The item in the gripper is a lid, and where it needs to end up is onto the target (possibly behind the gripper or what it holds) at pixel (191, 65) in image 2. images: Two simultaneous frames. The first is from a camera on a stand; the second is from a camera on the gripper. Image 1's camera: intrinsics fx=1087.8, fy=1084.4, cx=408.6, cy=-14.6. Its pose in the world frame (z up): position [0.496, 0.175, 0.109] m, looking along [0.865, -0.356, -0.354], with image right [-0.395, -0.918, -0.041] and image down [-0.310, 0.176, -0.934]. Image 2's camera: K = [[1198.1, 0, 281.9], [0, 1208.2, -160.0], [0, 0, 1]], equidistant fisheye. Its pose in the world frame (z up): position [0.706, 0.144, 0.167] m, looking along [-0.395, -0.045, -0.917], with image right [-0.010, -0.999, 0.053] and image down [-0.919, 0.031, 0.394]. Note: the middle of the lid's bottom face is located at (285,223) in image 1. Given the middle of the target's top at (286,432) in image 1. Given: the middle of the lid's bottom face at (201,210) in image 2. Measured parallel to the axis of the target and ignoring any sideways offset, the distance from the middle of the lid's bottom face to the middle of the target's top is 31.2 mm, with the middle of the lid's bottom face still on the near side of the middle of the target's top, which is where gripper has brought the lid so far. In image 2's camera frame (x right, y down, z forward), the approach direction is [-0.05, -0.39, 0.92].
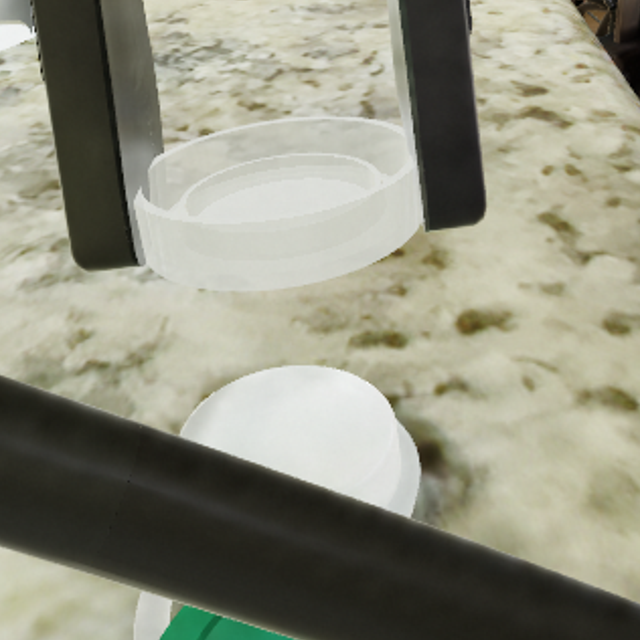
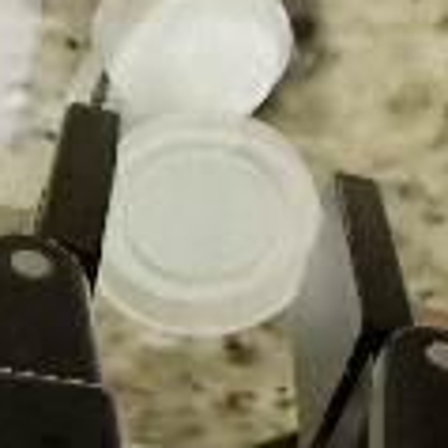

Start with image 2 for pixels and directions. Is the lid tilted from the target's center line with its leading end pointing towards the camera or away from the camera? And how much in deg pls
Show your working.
If it were straight, the lid would be seen about 41° from end-on
It's seen about 31° from end-on
Its back end leans 41 - 31 = 10° towards the camera, so its leading end points away from the camera
Answer: 10° away

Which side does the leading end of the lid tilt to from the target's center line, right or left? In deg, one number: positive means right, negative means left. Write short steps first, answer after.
Leading end at (201,210)
10 mm back along its center line: (202,249)
If it were straight, that would be at (201,260)
The difference has a component of 0.7 px right
At about 7.76 px/mm, that's 0.7 / 7.76 = 0.1 mm
Its back end leans asin(0.1 / 10) = 1° that way, so its leading end points left
Answer: -1

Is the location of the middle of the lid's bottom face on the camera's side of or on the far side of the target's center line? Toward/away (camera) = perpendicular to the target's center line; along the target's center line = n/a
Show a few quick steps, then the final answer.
Image 2: leading end at (201,210), target at (191,65)
Image 1: leading end at (285,223), target at (286,432)
Let g be the gap along the axis, d the offset away from image 2's camera, and s the offset to the right in image 2
s ≈ 1.7 mm
In image 2 it looks 19.7 mm out along the axis: 0.56 g + 0.83 d - 0.01 s = 19.7
In image 1 it looks 21.4 mm out along the axis: 0.74 g - 0.67 d + 0.11 s = 21.4
Solving: g = 31.1 mm, d = 2.7 mm
Answer: far side

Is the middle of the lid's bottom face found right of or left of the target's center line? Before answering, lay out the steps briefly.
Leading end at (201,210), target at (191,65)
Gap along the axis ≈ 31.2 mm
Pushed straight on, it lands at (202,80)
Its miss has a component of 11.0 px right
Scale that way ≈ 6.37 px/mm
Offset = 11.0 / 6.37 = 1.7 mm
Answer: right

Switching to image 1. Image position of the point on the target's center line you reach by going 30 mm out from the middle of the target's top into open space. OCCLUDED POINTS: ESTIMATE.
(265,223)

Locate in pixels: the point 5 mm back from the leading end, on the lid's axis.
(280,181)

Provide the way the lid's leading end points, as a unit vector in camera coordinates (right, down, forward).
[0.09, 0.98, 0.20]

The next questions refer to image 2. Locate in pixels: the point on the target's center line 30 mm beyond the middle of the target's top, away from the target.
(189,189)

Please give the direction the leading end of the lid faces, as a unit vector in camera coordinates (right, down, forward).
[-0.07, -0.23, 0.97]

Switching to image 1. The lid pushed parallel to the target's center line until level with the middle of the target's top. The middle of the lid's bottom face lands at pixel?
(306,443)

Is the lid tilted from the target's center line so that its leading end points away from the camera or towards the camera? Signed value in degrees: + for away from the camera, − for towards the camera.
-10

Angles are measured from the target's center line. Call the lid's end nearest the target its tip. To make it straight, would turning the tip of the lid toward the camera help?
No
